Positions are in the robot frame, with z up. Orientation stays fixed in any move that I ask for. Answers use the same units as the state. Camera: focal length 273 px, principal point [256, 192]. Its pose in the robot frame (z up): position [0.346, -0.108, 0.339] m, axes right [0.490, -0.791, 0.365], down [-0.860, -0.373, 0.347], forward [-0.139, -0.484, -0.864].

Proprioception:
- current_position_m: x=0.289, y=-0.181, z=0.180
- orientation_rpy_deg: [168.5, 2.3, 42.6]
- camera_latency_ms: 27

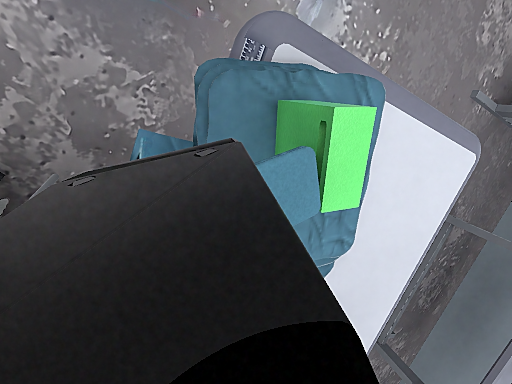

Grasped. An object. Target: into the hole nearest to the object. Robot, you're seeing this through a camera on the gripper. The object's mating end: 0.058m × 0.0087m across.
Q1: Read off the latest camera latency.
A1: 27 ms
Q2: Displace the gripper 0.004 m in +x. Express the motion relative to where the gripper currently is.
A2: x=0.004, y=0.000, z=0.000
